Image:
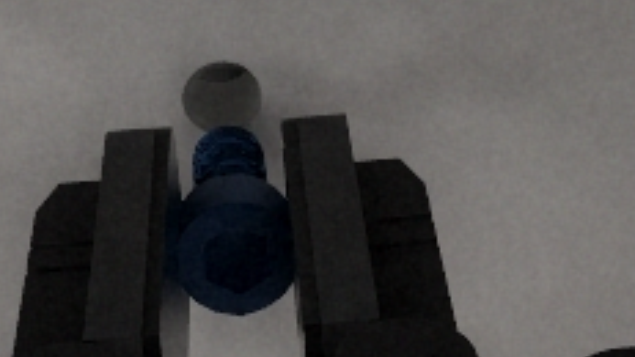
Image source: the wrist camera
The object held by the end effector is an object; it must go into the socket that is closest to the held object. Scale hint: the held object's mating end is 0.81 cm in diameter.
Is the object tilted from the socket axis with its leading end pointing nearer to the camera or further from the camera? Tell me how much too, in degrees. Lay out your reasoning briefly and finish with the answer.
Leading end at (228, 157)
20 mm back along its center line: (234, 227)
If it were straight, that would be at (235, 242)
The difference has a component of 15.1 px nearer to the camera
At about 8.31 px/mm, that's 15.1 / 8.31 = 1.8 mm
Its rear end leans asin(1.8 / 20) = 5° that way, so its leading end points further from the camera
Final answer: 5 deg further
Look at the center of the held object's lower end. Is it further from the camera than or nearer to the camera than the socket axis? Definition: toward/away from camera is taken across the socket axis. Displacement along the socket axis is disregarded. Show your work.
Leading end at (228, 157), socket at (222, 98)
Gap along the axis ≈ 3.4 mm
Pushed straight in, it lands at (227, 143)
Its miss has a component of 45.3 px further from the camera
Scale that way ≈ 7.77 px/mm
Offset = 45.3 / 7.77 = 5.8 mm
Final answer: Further
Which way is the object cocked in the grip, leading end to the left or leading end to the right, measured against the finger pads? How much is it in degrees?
2 deg left
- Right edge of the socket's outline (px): (261, 95)
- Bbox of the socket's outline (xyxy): [183, 62, 260, 133]
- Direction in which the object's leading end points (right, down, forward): [-0.05, -0.36, 0.93]
